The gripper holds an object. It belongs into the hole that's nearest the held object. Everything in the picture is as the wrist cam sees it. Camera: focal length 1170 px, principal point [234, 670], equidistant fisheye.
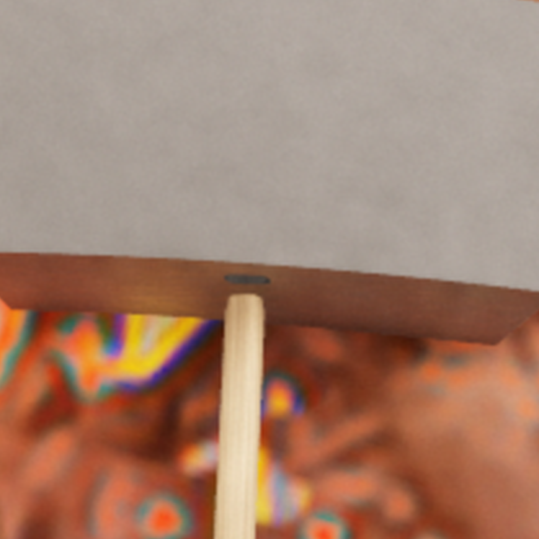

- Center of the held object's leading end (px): [245, 299]
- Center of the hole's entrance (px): [247, 279]
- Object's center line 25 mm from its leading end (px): [237, 483]
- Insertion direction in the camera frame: [0.07, -0.99, -0.10]
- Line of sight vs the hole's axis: 76 degrees
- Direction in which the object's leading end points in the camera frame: [0.04, -1.00, 0.00]
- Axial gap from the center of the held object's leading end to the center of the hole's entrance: 0.8 mm
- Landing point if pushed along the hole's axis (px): [245, 293]
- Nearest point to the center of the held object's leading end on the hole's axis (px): [246, 285]

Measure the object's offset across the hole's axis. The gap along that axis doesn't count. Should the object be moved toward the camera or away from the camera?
toward the camera

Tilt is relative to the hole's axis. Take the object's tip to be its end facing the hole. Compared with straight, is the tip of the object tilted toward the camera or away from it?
The tip is tilted 5° away from the camera.

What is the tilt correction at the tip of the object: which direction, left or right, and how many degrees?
Right, 2°

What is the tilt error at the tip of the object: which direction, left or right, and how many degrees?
Left, 2°
